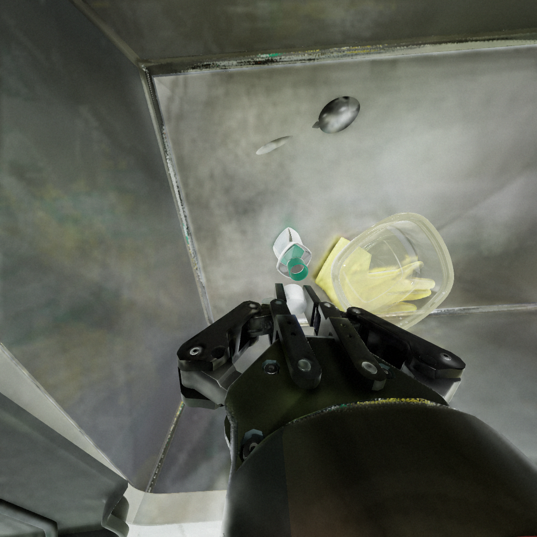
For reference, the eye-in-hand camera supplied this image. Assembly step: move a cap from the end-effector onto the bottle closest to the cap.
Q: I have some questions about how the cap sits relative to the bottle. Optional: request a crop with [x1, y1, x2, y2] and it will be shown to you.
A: [240, 230, 340, 330]
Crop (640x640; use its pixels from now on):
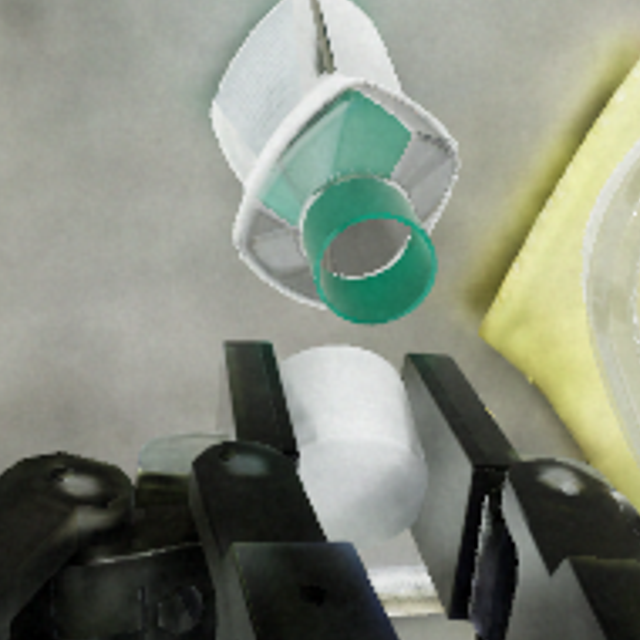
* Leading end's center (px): x=328, y=405
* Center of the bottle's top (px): x=375, y=270
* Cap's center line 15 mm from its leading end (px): x=343, y=478
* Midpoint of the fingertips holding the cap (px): x=324, y=419
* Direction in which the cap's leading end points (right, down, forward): [-0.03, -0.55, 0.83]
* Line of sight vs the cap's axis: 42 degrees
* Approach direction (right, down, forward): [-0.02, -0.40, 0.91]
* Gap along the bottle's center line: 22.2 mm
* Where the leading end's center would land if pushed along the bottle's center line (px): x=309, y=334
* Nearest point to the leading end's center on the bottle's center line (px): x=403, y=335

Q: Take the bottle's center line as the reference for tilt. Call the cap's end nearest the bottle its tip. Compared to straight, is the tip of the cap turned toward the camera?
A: Yes

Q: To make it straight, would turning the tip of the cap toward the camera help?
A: No

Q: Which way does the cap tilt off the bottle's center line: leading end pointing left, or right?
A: Right

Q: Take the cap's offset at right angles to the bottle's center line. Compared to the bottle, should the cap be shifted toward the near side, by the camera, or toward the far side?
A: Toward the near side, 7.5 mm.

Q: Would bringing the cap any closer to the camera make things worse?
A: No
